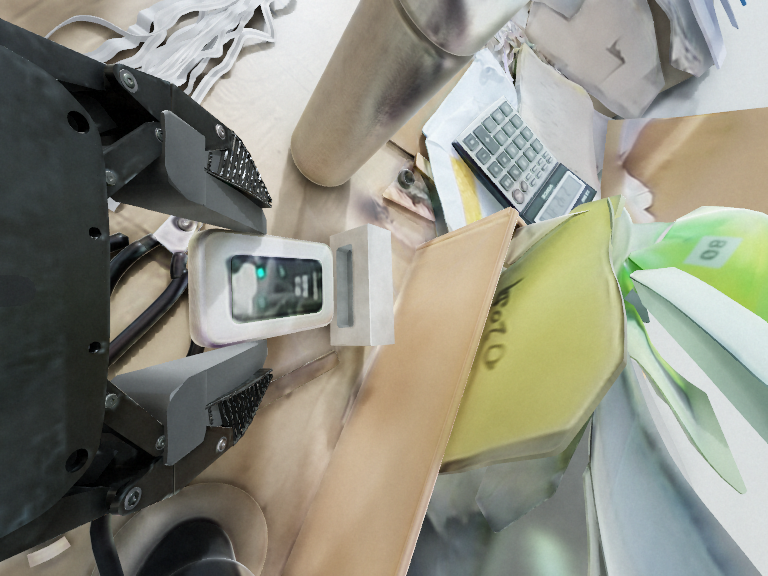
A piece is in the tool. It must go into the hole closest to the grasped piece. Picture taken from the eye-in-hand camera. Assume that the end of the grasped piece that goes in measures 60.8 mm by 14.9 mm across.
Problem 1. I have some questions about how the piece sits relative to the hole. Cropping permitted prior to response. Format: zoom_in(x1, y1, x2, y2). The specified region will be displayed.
zoom_in(120, 200, 400, 480)
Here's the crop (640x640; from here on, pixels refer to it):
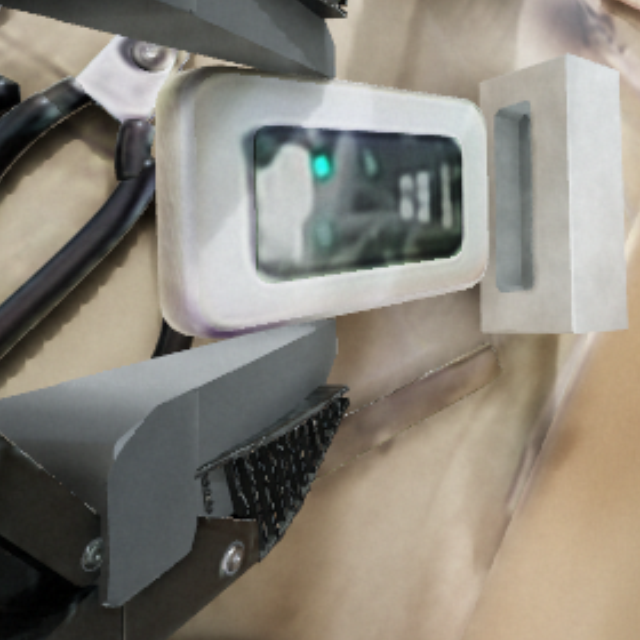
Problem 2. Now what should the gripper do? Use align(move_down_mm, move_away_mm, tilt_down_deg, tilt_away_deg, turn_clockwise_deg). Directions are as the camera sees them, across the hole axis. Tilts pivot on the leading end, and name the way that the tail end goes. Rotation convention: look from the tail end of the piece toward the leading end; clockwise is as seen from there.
align(-0.4, -7.7, -5, 9, -6)
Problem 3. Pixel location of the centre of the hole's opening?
(513, 196)
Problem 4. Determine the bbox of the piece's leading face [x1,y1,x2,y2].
[457, 116, 491, 269]
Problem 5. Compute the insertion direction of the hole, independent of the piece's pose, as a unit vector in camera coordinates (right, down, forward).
[0.65, 0.08, 0.76]
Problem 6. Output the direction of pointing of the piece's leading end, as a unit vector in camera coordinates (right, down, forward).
[0.53, -0.03, 0.85]
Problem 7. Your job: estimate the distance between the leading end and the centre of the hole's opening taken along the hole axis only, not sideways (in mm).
10.5 mm
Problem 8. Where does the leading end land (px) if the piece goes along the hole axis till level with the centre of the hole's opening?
(498, 196)
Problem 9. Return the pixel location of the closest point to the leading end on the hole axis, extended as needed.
(489, 193)
